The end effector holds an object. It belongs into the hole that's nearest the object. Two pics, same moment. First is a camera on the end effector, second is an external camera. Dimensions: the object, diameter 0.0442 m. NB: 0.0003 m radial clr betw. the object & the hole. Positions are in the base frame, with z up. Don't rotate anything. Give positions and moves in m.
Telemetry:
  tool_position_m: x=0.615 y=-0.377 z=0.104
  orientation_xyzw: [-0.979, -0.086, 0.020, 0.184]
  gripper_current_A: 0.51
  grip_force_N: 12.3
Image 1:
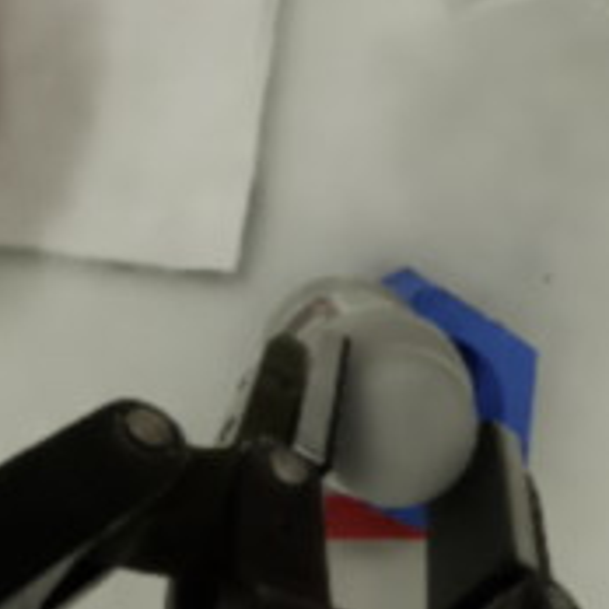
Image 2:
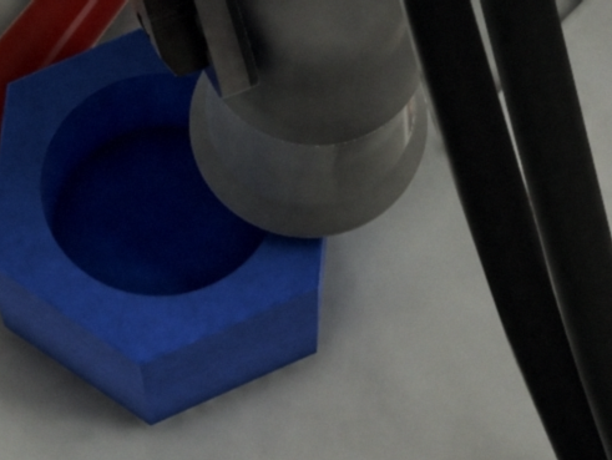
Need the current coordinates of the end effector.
x=0.615 y=-0.377 z=0.104
